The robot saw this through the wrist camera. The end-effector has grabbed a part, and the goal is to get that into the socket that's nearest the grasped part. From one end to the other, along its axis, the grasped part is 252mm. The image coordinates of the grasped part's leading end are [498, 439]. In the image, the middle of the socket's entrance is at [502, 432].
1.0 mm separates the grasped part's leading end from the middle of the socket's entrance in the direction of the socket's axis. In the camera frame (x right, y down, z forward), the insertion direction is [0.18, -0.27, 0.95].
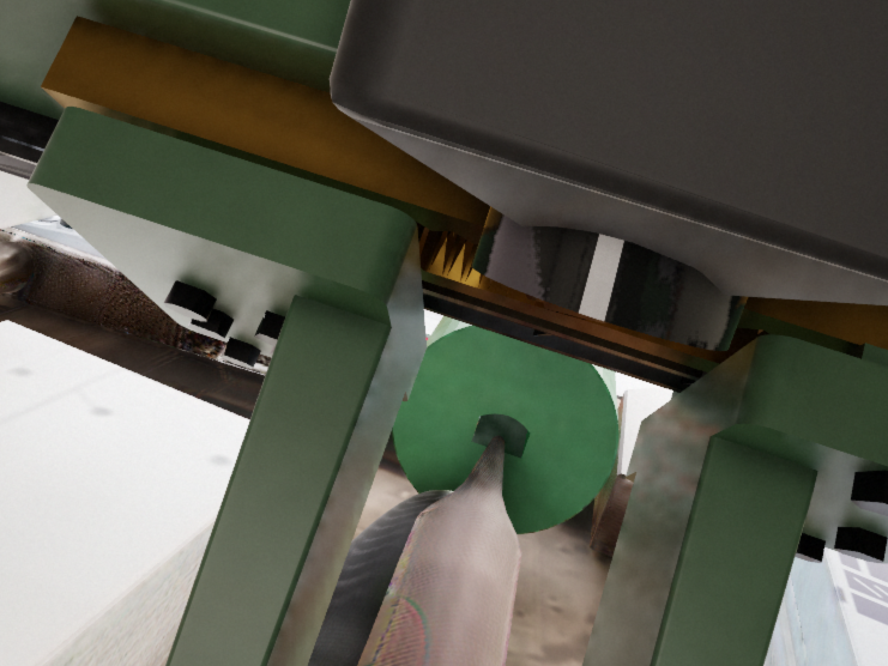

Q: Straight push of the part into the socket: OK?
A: Yes. It's lined up and straight, so slide it straight in.
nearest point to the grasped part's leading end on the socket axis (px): [501, 434]
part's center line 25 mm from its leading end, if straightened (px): [487, 481]
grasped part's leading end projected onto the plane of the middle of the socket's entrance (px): [499, 438]
